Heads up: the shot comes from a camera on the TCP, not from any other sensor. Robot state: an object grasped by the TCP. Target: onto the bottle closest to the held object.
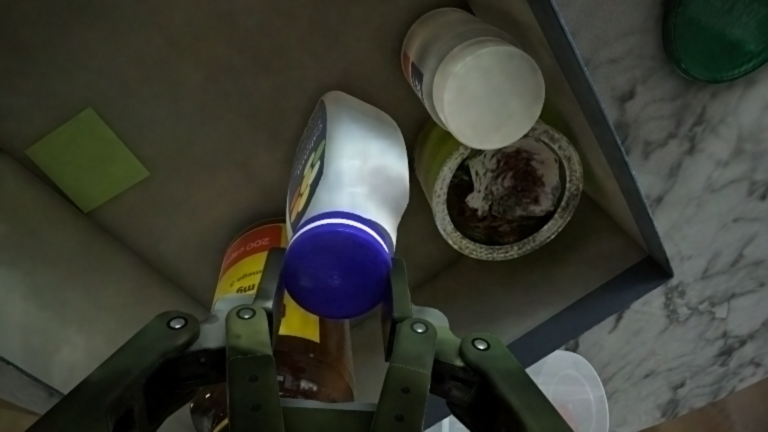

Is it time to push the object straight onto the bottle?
Not yet. Swing the object's back end 7° right, pivoting on its leading end. Shift the object 5.9 mm right and 2.1 mm farther from the camera. Then guide it straight on.
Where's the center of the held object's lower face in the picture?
(339, 256)
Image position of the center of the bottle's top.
(354, 252)
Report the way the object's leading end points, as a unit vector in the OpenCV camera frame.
[-0.01, -0.46, 0.89]
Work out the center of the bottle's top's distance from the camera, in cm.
21.1 cm
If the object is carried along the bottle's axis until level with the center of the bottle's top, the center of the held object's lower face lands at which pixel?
(338, 250)
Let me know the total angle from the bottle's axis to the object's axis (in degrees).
7
